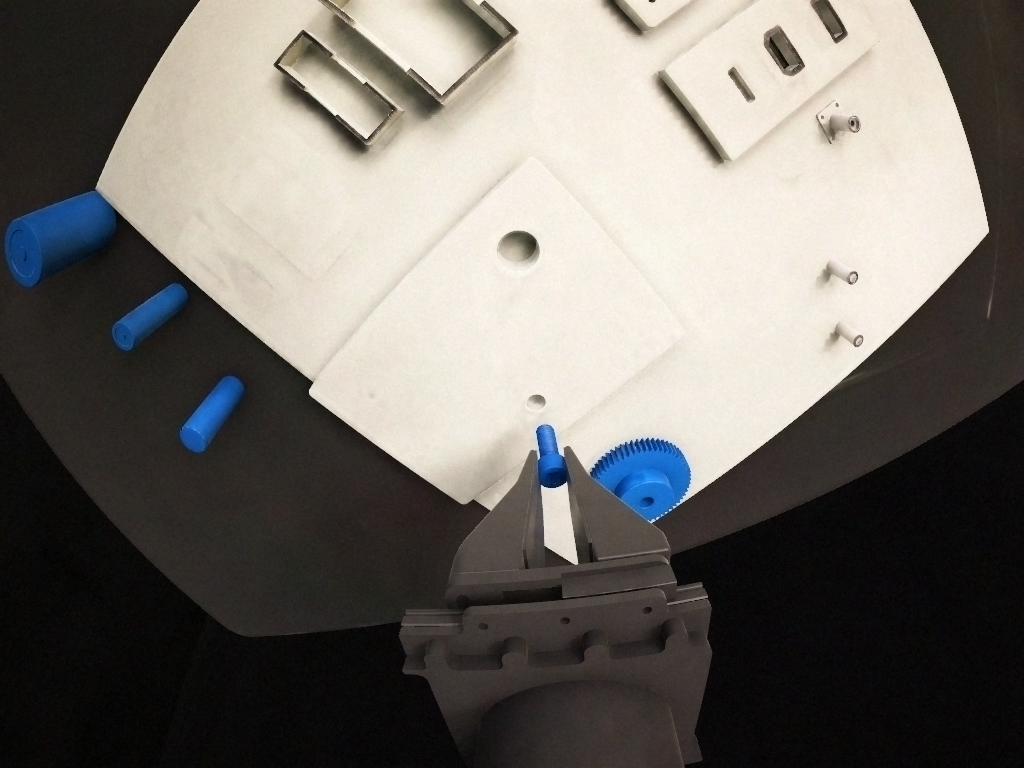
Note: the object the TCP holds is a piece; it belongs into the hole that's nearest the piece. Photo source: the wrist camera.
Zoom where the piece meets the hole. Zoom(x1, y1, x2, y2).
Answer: zoom(470, 380, 580, 490)
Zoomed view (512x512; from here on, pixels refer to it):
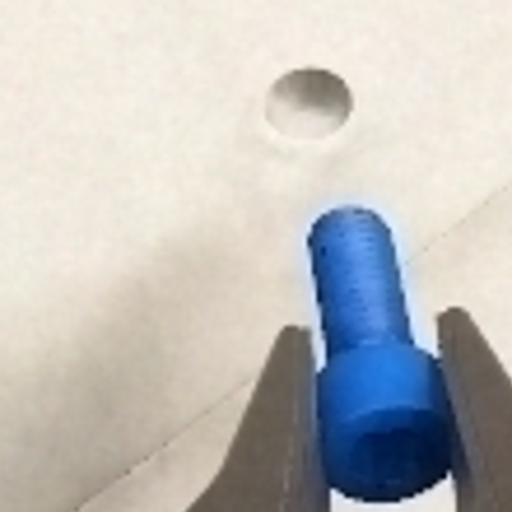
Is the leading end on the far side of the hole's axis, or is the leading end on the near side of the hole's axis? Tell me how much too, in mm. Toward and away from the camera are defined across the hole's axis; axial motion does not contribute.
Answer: 3.2 mm to the far side
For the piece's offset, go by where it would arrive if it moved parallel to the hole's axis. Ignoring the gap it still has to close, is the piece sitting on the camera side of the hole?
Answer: No
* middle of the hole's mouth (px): (308,105)
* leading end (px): (349,236)
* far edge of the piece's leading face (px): (354,267)
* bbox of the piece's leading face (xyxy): [307, 204, 391, 268]
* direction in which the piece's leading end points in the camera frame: [-0.07, -0.59, 0.81]
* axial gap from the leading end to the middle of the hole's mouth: 18.6 mm
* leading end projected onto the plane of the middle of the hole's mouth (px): (331,128)
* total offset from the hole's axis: 3.7 mm
